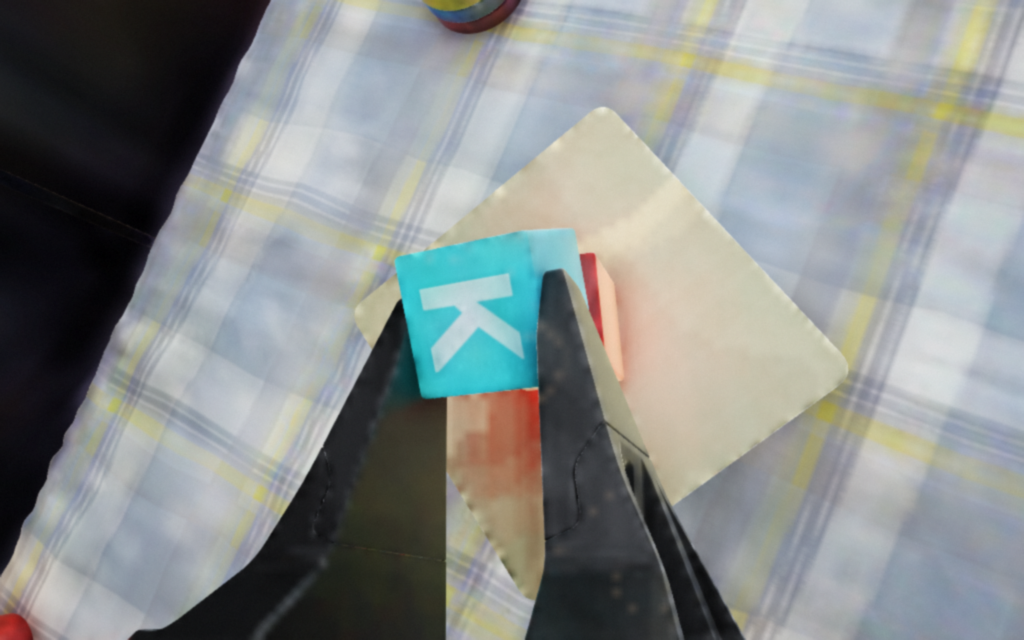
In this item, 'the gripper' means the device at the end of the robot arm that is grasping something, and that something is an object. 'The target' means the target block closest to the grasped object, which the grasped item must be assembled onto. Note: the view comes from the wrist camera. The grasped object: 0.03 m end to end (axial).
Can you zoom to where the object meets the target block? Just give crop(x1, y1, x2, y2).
crop(380, 170, 660, 450)
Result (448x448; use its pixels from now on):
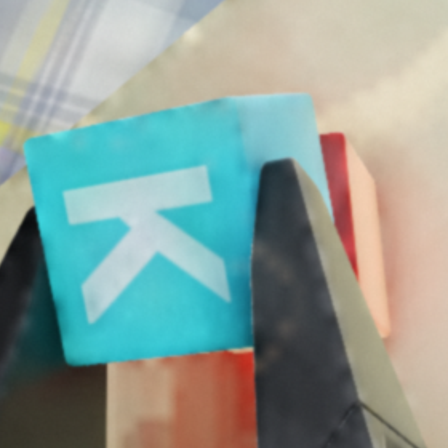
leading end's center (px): (236, 209)
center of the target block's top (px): (259, 232)
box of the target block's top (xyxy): [165, 127, 362, 335]
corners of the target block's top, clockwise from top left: (165, 157), (343, 127), (362, 313), (176, 335)
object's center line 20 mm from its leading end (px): (179, 227)
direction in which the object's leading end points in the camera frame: [0.38, -0.14, 0.91]
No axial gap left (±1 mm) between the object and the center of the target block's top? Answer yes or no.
no
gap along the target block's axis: 13.9 mm
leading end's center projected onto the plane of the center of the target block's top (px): (261, 230)
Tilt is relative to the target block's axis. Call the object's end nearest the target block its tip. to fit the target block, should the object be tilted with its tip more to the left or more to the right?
left
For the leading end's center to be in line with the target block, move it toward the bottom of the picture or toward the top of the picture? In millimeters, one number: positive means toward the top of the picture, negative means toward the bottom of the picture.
-0.3
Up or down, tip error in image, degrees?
Up 20°
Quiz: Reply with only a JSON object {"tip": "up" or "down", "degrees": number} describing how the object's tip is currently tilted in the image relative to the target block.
{"tip": "up", "degrees": 20}
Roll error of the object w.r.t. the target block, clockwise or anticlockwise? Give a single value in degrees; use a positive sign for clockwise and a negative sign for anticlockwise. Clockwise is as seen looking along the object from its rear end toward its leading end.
0
